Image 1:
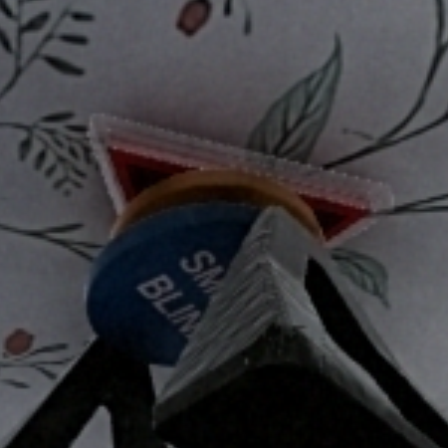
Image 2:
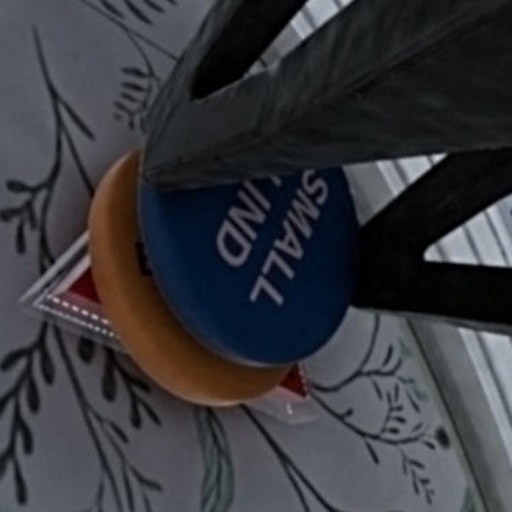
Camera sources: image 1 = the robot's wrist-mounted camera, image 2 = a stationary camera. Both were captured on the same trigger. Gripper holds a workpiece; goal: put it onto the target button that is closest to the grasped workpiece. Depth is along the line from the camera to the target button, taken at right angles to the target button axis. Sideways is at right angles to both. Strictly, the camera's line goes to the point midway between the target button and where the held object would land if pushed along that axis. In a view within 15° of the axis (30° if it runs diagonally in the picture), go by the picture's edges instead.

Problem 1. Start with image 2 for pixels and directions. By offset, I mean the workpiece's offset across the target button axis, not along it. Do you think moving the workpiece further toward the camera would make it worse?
No
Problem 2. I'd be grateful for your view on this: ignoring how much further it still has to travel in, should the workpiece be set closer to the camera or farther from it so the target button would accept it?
closer
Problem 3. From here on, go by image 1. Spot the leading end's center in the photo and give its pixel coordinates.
(199, 282)
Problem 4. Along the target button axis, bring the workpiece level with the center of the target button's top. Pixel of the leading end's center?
(199, 259)
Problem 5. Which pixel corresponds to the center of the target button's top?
(216, 272)
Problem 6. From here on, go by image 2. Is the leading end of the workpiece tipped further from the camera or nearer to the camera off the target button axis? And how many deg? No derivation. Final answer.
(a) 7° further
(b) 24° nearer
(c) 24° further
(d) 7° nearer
a
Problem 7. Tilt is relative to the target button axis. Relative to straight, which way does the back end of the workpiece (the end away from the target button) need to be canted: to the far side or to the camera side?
Far side
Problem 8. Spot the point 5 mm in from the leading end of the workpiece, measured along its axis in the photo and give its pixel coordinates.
(271, 218)
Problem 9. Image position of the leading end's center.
(250, 223)
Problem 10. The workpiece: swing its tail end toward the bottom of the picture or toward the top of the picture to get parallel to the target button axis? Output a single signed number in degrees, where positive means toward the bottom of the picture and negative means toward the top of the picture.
-9
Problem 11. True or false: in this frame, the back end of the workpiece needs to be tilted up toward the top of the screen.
True
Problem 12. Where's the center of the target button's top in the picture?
(219, 263)
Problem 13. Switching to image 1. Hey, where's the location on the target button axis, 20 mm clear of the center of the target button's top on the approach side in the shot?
(217, 338)
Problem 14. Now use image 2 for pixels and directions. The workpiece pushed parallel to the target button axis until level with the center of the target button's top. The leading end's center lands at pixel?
(221, 236)
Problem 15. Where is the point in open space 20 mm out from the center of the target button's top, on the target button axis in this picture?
(307, 225)
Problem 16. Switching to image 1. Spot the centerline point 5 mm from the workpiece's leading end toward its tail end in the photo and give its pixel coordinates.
(202, 300)
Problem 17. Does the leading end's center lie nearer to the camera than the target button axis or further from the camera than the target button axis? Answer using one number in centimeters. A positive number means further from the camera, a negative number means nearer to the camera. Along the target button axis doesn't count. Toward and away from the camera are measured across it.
-0.40
